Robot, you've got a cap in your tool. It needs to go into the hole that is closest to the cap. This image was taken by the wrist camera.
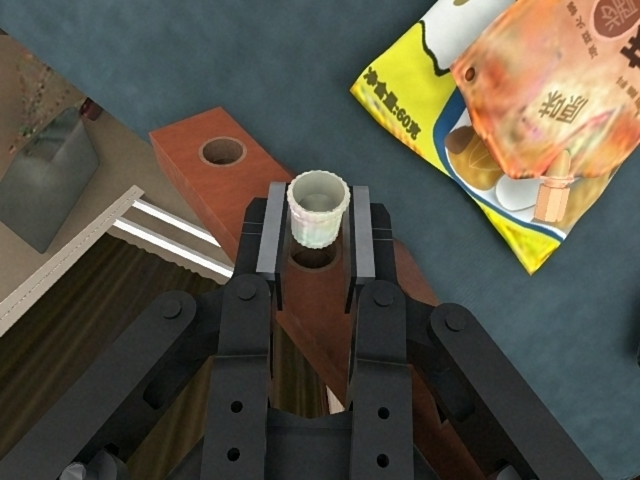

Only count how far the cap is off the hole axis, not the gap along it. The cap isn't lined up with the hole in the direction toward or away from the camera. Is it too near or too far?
Too near

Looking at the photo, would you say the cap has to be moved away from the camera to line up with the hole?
Yes

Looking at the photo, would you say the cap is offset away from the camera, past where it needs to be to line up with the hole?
No

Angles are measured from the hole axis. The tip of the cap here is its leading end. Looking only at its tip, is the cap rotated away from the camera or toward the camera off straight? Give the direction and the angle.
Away from the camera, 3°

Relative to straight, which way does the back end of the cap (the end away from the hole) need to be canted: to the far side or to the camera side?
Far side

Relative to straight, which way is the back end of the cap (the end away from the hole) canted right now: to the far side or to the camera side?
Camera side
